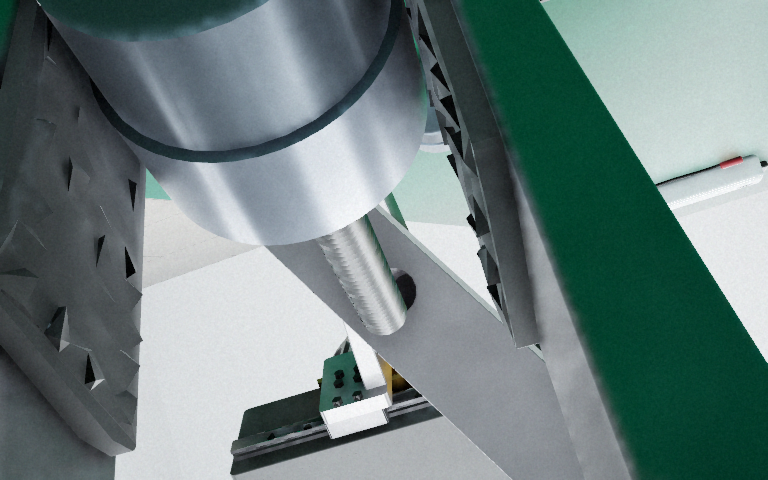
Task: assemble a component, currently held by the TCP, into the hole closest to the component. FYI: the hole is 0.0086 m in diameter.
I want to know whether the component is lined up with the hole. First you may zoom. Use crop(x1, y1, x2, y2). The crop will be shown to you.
crop(270, 200, 470, 400)
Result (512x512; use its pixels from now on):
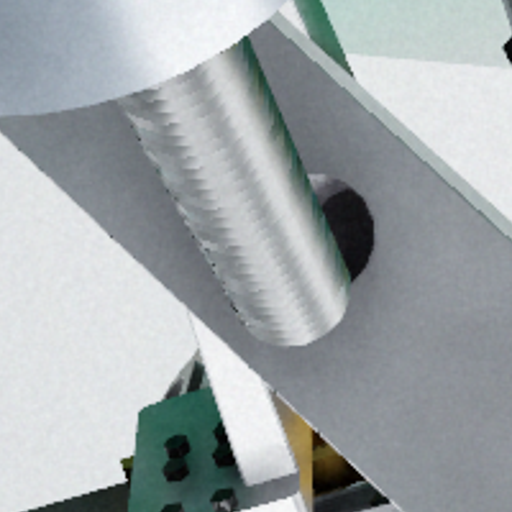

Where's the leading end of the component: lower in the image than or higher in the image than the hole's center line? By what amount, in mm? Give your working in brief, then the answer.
Leading end at x=291, y=290, hole at x=314, y=234
Gap along the axis ≈ 11.5 mm
Pushed straight in, it lands at x=317, y=289
Its miss has a component of 54.1 px down in the image
Scale that way ≈ 13.98 px/mm
Offset = 54.1 / 13.98 = 3.9 mm
So: lower, 3.9 mm

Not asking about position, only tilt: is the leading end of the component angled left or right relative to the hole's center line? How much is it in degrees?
right, 2°

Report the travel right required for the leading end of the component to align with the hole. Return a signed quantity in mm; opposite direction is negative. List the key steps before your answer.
Leading end at x=291, y=290, hole at x=314, y=234
Gap along the axis ≈ 11.5 mm
Pushed straight in, it lands at x=317, y=289
Its miss has a component of 3.0 px right
Scale that way ≈ 13.79 px/mm
Offset = 3.0 / 13.79 = 0.2 mm
So: -0.2

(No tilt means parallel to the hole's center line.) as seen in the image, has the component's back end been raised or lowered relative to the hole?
it's been raised.

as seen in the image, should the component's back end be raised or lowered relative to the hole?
it should be lowered.

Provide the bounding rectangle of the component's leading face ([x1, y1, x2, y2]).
[233, 235, 350, 346]

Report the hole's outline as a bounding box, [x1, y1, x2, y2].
[255, 175, 374, 294]

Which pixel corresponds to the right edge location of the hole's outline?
x=375, y=234

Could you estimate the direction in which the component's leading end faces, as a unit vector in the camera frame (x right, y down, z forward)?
[0.18, 0.44, 0.88]

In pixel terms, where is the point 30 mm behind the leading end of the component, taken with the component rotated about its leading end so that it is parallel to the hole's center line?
x=201, y=293
